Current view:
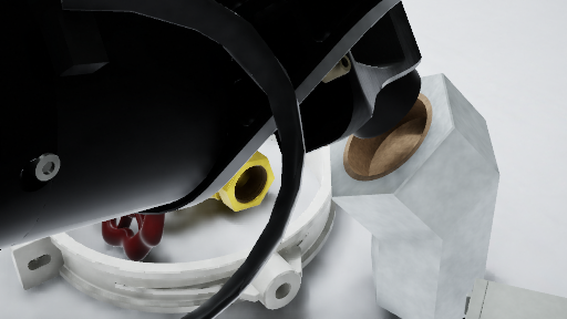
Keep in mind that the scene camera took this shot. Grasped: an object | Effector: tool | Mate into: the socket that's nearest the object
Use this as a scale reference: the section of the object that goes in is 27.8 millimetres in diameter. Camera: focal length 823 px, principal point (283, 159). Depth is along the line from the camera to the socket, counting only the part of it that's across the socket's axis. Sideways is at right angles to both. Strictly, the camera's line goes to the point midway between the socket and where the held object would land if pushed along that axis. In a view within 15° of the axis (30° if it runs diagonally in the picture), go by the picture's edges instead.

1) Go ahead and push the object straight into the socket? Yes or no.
No. Swing the object's tail end 2° towards the camera, pivoting on its leading end. Shift the object 6.8 mm down in the image and 2.5 mm away from the camera. Then slide it straight in.
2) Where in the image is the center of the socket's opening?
(386, 135)
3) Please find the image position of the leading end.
(386, 104)
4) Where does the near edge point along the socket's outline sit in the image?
(406, 156)
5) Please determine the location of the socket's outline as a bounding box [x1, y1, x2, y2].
[347, 96, 427, 175]
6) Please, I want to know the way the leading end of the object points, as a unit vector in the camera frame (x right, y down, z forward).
[0.67, 0.58, 0.47]
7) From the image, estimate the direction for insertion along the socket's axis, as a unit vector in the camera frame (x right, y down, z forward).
[0.66, 0.56, 0.50]
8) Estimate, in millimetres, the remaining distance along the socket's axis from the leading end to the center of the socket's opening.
9.8 mm
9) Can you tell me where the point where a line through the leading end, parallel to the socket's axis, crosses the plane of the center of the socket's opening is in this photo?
(404, 123)
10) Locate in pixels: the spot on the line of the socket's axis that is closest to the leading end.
(367, 117)
